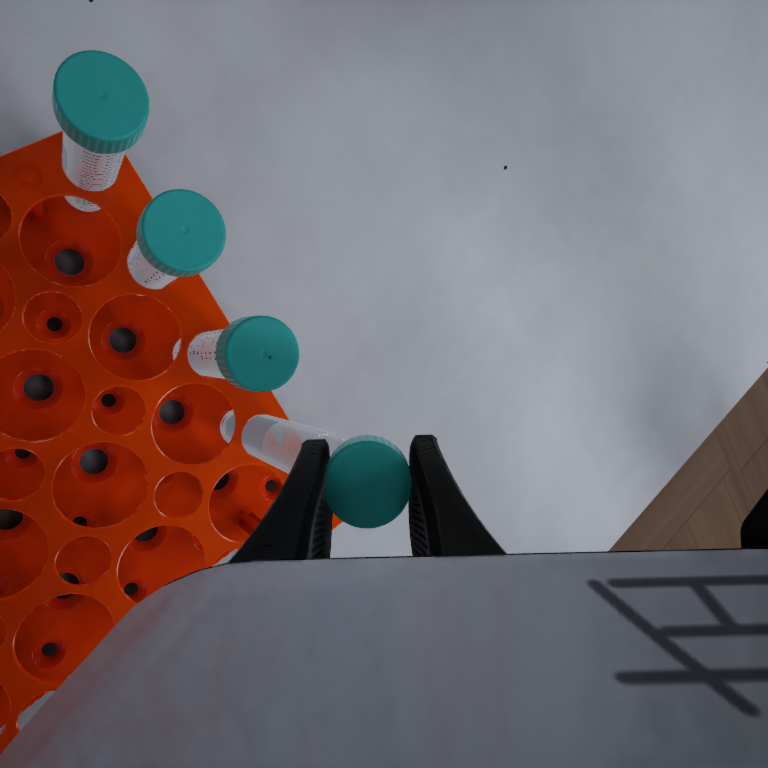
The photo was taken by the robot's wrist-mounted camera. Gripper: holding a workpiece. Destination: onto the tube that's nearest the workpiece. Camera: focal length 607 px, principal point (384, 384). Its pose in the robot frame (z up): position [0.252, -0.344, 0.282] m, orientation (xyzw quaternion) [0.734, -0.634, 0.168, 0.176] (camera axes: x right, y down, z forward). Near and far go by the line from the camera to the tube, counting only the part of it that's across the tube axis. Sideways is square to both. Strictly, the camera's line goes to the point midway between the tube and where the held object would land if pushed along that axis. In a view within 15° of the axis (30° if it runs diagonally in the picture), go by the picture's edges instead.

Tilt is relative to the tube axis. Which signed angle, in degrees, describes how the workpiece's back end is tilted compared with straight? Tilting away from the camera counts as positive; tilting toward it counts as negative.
-25°

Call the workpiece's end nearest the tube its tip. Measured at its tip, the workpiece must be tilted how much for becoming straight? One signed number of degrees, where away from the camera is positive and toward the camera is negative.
-25°

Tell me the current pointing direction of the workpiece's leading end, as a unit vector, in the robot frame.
[0.05, -0.45, -0.89]

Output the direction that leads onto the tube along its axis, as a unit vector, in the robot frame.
[0.00, 0.00, -1.00]

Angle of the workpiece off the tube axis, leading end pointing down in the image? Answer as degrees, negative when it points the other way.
-10

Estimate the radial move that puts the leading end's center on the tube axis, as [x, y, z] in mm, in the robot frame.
[0.0, -0.1, 0.0]
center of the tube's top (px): (326, 460)
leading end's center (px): (367, 477)
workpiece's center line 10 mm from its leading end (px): (367, 484)
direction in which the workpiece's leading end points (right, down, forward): [-0.02, -0.03, 1.00]
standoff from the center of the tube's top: 27.3 mm
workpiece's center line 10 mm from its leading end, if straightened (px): (386, 484)
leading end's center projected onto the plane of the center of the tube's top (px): (325, 460)
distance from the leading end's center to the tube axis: 0.1 mm
